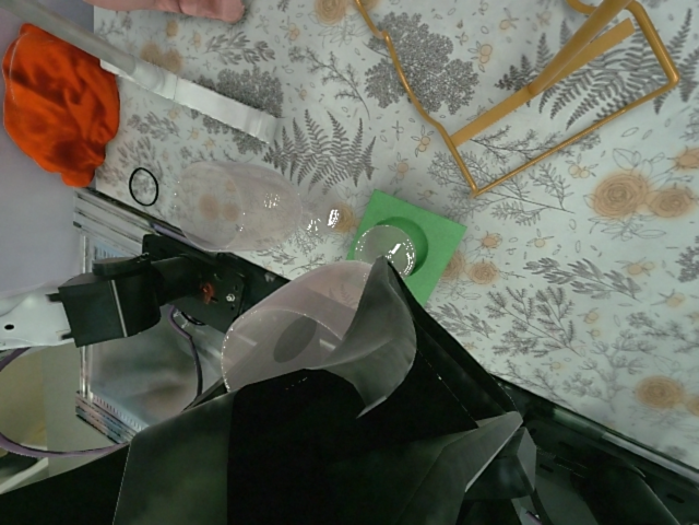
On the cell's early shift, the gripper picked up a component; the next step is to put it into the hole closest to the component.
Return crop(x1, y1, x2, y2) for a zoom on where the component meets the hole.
crop(230, 160, 500, 430)
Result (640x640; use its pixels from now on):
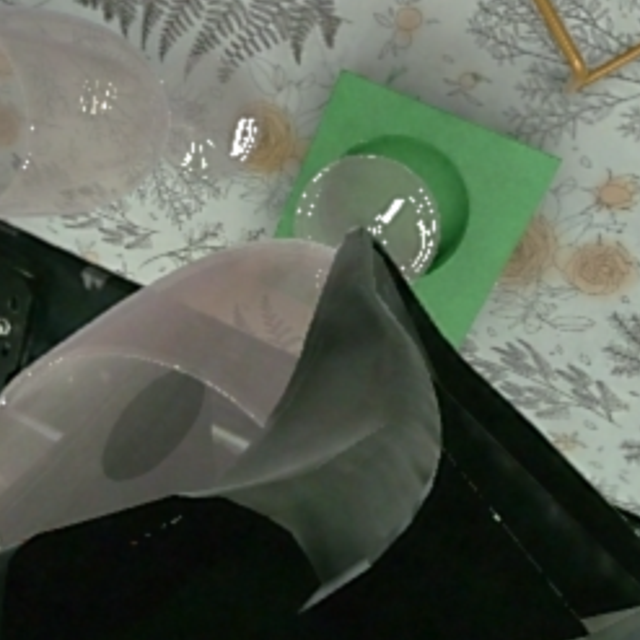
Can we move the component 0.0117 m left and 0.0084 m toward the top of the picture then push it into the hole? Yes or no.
No. That move goes the wrong way. Move the component 0.0117 m right and 0.0084 m toward the top of the picture. Then guide it straight in.
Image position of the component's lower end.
(365, 227)
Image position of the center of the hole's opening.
(391, 210)
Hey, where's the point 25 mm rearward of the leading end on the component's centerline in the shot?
(356, 238)
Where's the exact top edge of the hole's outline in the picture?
(394, 134)
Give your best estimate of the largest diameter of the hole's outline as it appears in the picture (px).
151
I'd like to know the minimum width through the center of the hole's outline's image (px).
147
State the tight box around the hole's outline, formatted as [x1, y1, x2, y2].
[318, 135, 469, 282]
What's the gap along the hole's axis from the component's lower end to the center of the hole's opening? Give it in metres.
Hard to tell when looking along the axis: roughly 0.0000 to 0.0190 m. A side view would help.
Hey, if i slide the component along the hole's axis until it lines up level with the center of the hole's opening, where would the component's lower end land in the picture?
(365, 226)
